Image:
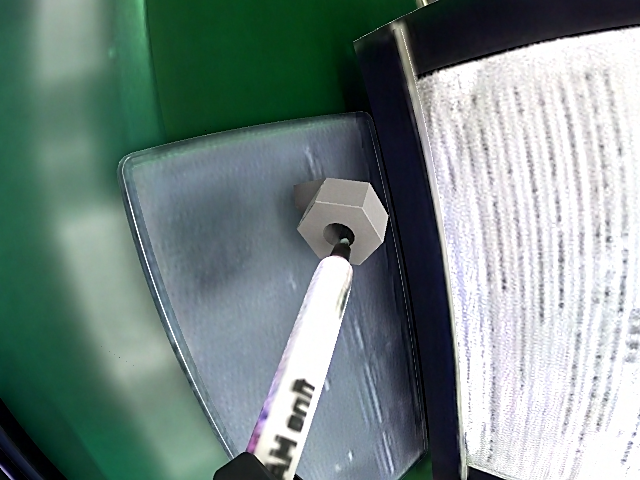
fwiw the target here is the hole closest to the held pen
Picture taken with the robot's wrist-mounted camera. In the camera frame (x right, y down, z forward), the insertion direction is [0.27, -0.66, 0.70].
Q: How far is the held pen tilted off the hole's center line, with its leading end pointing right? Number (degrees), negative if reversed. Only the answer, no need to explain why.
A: 0

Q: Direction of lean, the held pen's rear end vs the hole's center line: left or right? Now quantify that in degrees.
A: 0°

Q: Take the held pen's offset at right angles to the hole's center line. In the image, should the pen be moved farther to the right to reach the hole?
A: No

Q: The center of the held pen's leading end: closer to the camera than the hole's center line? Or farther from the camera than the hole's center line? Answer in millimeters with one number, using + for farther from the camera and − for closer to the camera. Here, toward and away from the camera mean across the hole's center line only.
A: 1
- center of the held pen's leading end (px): (345, 239)
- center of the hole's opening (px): (338, 235)
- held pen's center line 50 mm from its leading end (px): (316, 329)
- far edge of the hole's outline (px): (335, 246)
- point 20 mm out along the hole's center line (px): (327, 266)
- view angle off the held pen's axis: 44°
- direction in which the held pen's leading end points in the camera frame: [0.27, -0.67, 0.70]
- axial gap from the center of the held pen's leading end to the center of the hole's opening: 0 mm
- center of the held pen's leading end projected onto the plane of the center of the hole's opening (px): (345, 239)
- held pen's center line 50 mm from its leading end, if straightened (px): (315, 329)
